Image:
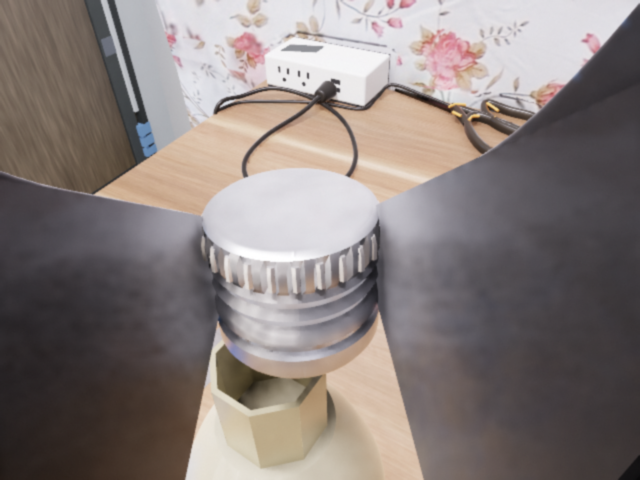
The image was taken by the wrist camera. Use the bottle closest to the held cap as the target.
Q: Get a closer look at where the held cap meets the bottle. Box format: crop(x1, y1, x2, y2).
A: crop(150, 150, 480, 480)
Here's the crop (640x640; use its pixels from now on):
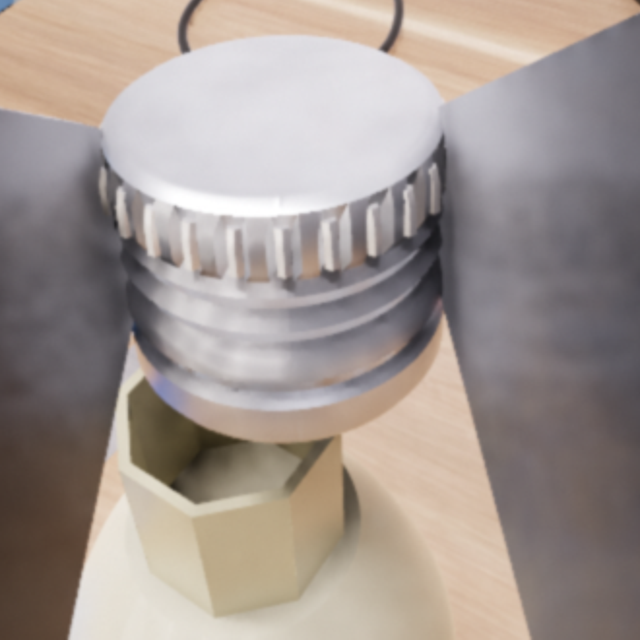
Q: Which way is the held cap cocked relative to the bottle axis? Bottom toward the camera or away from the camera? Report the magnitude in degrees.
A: 7° toward
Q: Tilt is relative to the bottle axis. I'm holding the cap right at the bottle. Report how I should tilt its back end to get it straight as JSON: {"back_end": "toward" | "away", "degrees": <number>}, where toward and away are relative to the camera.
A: {"back_end": "toward", "degrees": 7}
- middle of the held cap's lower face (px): (290, 330)
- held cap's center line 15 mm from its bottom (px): (282, 222)
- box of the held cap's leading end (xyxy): [140, 237, 441, 450]
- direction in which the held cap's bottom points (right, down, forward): [0.04, 0.83, 0.56]
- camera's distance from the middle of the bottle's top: 11.8 cm
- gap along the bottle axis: 14.0 mm
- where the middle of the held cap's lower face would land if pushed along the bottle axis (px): (296, 404)
